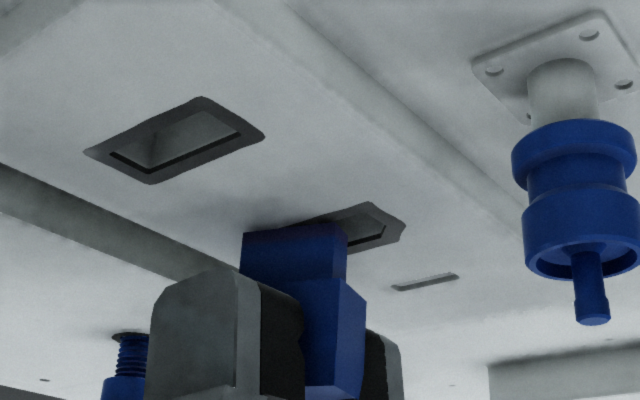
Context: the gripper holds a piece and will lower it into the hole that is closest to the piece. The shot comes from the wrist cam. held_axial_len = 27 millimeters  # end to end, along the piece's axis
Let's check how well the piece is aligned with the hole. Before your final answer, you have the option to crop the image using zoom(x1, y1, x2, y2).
zoom(140, 100, 440, 400)
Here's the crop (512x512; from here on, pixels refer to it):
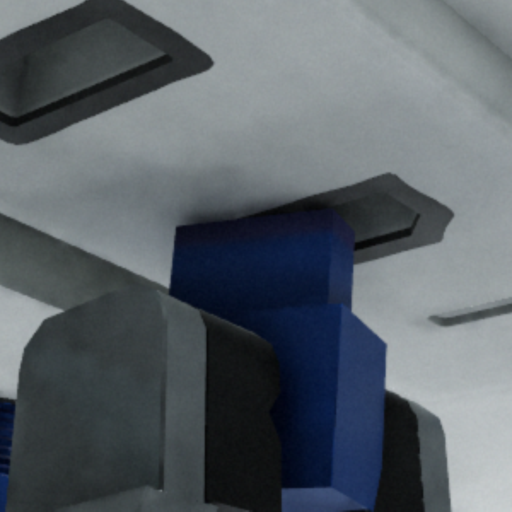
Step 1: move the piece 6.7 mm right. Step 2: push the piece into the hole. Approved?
Yes. It's already straight, so go ahead.
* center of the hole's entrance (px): [336, 231]
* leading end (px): [268, 232]
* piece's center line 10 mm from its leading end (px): [261, 328]
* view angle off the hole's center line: 66 degrees
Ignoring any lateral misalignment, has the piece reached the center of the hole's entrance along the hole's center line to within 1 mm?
yes
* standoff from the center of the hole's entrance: 0.6 mm
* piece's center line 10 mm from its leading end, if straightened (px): [263, 327]
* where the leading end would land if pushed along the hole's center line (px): [269, 227]
